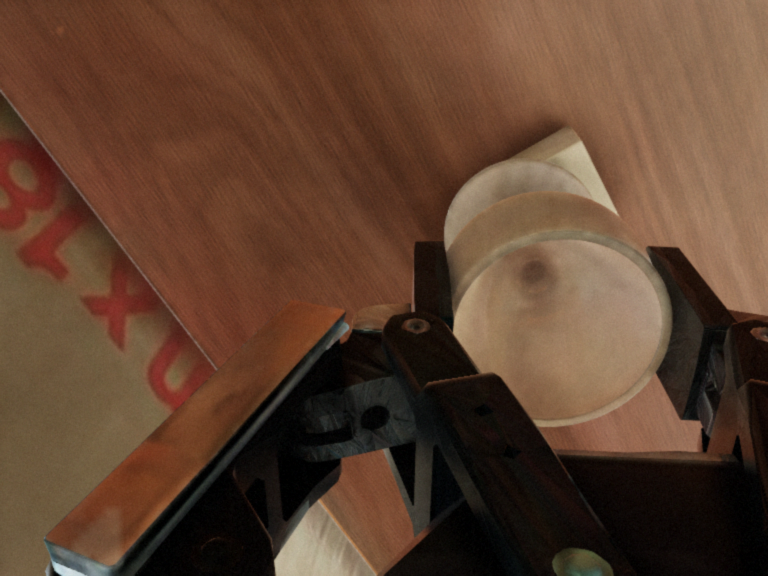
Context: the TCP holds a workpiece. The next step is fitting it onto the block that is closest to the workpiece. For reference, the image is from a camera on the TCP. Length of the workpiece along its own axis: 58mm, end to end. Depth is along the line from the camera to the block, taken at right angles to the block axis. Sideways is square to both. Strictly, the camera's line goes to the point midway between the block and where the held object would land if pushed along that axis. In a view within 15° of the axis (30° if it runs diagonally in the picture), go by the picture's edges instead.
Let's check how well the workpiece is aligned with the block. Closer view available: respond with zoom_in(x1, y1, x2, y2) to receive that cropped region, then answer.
zoom_in(350, 0, 760, 410)
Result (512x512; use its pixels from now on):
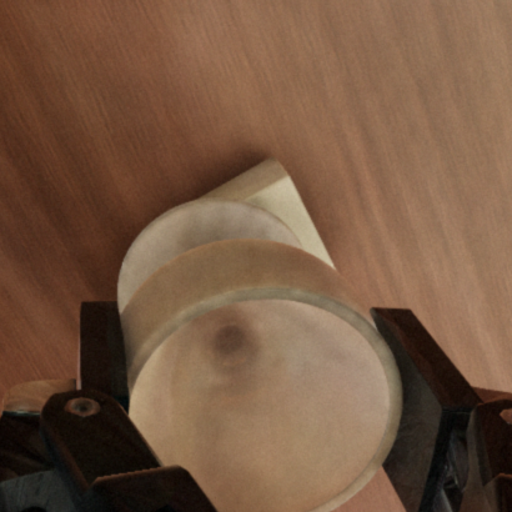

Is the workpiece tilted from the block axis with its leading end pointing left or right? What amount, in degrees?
right, 1°

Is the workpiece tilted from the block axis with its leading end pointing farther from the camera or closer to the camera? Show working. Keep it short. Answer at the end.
If it were straight, the workpiece would be seen about 27° from end-on
It's seen about 23° from end-on
Its tail end leans 27 - 23 = 4° closer to the camera, so its leading end points farther from the camera
Answer: farther

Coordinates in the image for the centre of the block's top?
(256, 262)

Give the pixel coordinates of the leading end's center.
(211, 287)

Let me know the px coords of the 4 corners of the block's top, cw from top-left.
(166, 242), (290, 173), (343, 282), (225, 343)

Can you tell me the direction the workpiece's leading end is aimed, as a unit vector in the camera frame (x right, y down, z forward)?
[0.04, -0.45, 0.89]

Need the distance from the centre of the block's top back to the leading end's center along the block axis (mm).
3.6 mm

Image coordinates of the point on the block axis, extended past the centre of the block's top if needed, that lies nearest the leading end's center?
(259, 269)

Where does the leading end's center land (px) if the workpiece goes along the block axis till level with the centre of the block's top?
(208, 280)

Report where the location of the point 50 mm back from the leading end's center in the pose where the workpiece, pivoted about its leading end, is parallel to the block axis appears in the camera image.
(262, 409)
